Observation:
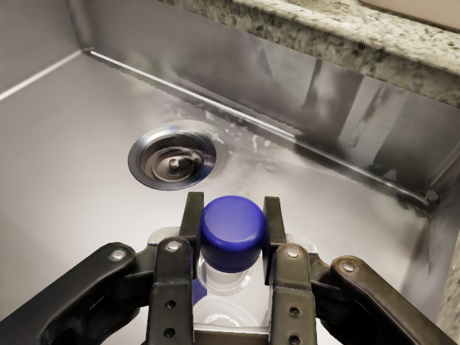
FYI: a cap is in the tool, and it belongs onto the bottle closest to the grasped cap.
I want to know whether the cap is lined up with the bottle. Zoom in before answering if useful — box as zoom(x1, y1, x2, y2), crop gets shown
zoom(190, 200, 290, 300)
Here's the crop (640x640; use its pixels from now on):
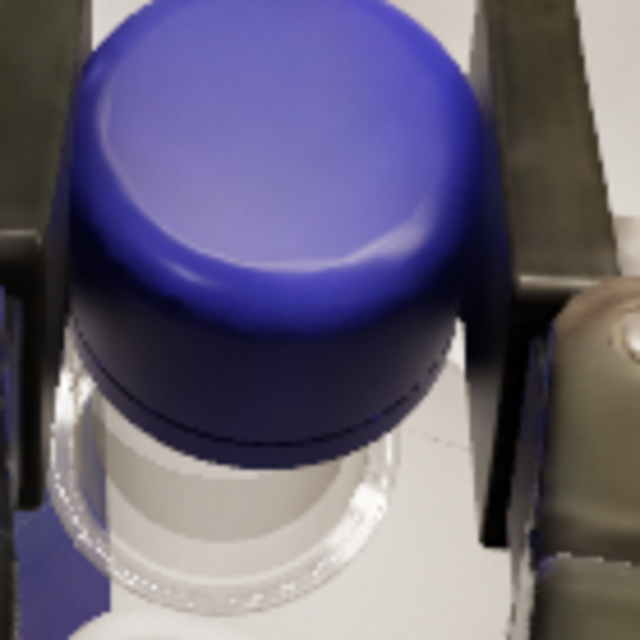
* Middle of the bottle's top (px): (228, 323)
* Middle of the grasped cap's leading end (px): (261, 289)
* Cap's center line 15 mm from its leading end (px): (272, 178)
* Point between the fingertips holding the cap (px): (273, 72)
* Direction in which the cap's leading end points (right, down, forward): [-0.05, 0.68, 0.73]
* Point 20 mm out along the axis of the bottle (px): (233, 195)
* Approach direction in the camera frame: [-0.03, 0.64, 0.77]
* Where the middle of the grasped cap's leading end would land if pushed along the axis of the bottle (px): (259, 328)

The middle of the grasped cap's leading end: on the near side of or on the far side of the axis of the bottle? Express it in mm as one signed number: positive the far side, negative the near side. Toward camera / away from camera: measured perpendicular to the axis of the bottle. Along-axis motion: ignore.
-0.3

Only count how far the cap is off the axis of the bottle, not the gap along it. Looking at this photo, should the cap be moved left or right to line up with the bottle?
It should be moved left.

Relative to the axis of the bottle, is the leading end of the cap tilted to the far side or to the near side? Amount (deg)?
Near side, 3.4°

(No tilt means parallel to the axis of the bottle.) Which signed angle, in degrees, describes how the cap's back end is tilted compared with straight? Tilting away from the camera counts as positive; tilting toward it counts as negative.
+3.4°
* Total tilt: 3.5°
